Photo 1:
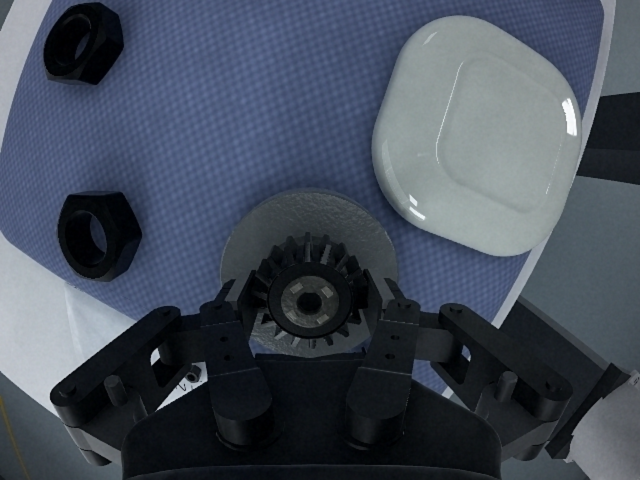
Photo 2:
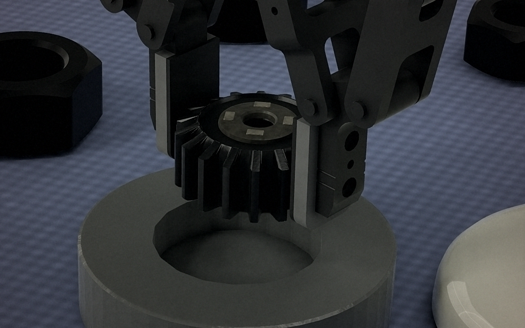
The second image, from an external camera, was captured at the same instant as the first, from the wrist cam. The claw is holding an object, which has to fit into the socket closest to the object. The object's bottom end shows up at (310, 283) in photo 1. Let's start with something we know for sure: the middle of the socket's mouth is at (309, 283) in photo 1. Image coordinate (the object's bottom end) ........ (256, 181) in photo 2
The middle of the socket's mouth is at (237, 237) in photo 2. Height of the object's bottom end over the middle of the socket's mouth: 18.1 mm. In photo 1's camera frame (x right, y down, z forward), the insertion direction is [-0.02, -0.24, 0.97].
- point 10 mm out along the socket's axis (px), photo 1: (308, 290)
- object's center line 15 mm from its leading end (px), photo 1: (310, 296)
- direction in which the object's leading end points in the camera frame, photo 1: [-0.03, -0.25, 0.97]
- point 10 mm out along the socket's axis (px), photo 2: (238, 210)
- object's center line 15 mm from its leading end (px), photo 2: (258, 140)
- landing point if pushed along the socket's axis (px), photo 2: (255, 230)
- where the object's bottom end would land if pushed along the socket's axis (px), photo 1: (310, 271)
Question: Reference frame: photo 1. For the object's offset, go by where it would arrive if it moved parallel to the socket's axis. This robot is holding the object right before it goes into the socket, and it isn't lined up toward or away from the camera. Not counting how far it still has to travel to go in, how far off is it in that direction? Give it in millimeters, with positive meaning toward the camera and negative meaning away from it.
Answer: +7.3 mm
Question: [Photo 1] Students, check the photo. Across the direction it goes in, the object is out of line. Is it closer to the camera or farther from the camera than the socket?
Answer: Closer
